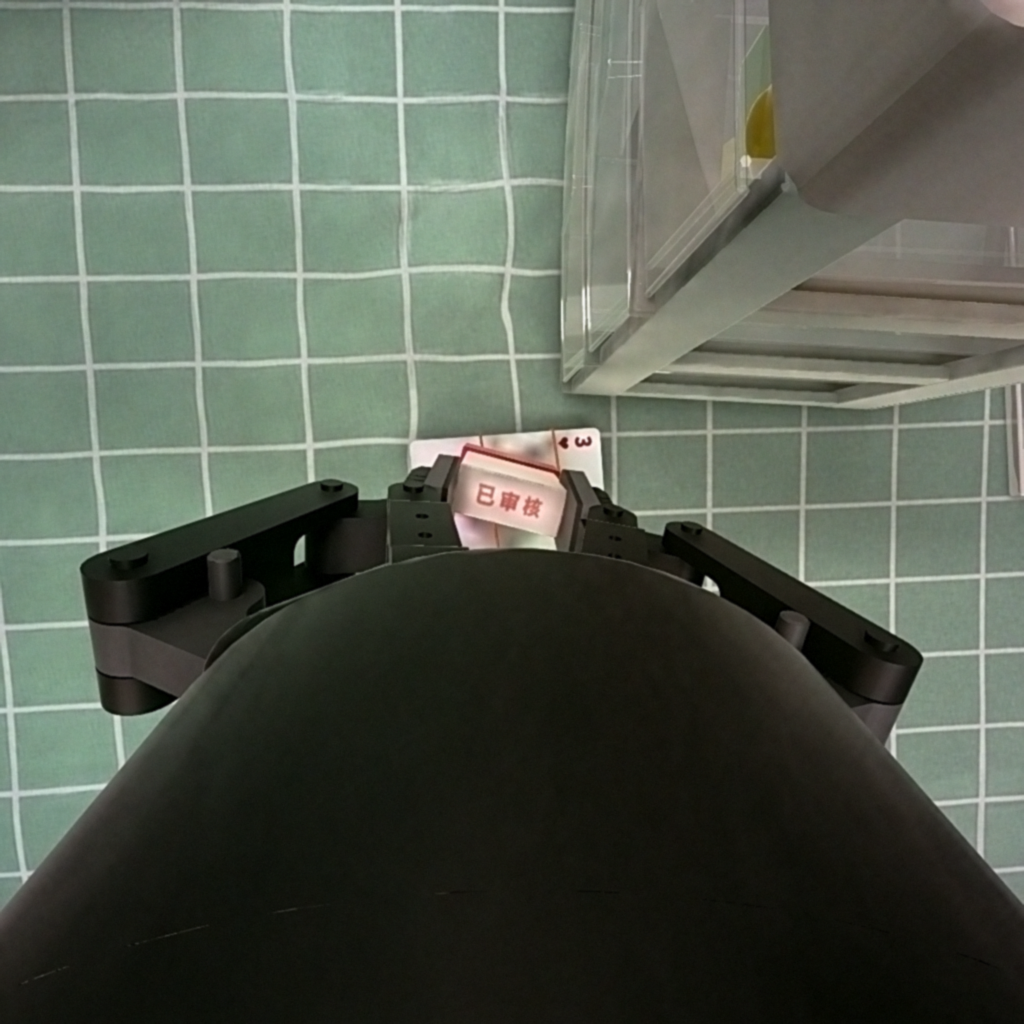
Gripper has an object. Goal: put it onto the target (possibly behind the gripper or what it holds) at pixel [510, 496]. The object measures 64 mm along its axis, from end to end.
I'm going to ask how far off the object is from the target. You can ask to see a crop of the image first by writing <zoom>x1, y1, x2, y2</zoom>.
<zoom>250, 230, 670, 650</zoom>
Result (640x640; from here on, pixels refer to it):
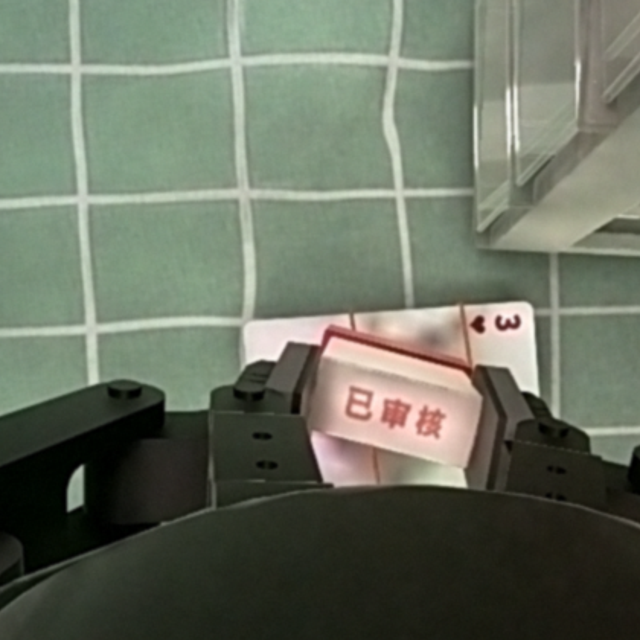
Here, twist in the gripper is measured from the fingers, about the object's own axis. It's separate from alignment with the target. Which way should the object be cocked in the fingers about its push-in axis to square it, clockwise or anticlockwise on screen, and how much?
anticlockwise, 8°
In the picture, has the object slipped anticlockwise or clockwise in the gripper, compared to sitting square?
clockwise
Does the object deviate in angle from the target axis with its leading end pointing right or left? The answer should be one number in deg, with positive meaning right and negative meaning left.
+1
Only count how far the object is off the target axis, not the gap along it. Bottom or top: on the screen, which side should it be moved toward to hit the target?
bottom
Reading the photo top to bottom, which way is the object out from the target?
Toward the top
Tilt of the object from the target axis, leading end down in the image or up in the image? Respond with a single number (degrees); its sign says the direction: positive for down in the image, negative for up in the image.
-7
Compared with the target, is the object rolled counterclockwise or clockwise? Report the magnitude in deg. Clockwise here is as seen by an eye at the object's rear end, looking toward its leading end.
clockwise, 19°
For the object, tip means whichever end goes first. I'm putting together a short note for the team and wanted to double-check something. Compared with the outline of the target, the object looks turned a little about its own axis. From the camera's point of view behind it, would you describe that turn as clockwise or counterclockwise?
Clockwise
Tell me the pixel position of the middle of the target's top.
(396, 406)
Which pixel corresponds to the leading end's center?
(388, 373)
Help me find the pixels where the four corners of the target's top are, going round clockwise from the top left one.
(241, 319), (533, 296), (546, 491), (260, 517)
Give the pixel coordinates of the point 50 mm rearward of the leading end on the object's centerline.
(393, 402)
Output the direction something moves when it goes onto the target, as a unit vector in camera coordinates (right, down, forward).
[-0.05, -0.06, 1.00]
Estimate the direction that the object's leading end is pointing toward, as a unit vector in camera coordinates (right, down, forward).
[-0.03, -0.19, 0.98]
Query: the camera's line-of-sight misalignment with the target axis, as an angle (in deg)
4°
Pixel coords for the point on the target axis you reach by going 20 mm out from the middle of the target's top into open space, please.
(400, 409)
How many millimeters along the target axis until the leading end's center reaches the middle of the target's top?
Hard to tell from nearly end-on: about 7 to 33 mm. A look from the side would help.
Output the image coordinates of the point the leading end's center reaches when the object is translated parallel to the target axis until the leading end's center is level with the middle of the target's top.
(386, 373)
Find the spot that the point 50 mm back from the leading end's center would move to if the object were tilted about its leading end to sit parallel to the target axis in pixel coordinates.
(398, 371)
